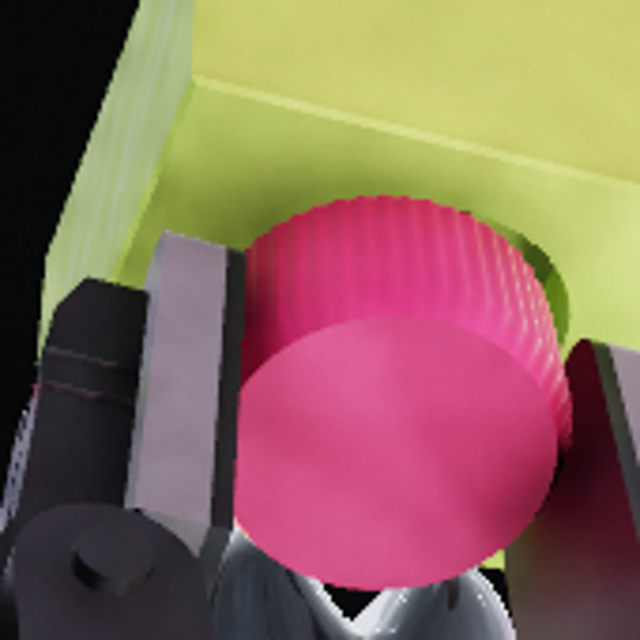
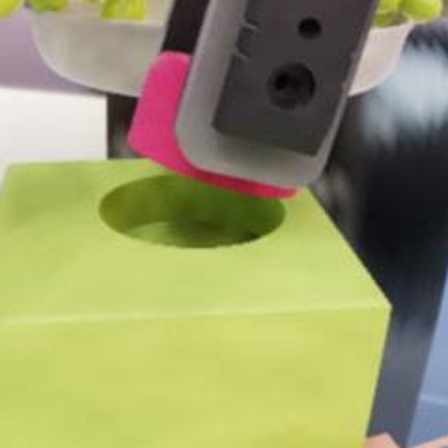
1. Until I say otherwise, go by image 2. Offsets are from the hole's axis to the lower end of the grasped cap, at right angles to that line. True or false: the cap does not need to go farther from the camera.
True

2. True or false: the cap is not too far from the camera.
False

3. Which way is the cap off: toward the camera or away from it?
Away from the camera, 3.8 mm.

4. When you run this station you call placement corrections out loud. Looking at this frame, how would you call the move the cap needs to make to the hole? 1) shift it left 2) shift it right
1

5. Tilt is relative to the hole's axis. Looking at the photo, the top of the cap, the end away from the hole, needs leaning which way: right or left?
left

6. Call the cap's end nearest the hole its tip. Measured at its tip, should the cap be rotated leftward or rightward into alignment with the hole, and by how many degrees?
Rightward, 15.2°

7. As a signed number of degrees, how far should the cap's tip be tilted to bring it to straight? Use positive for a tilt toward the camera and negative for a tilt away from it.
-7.3°
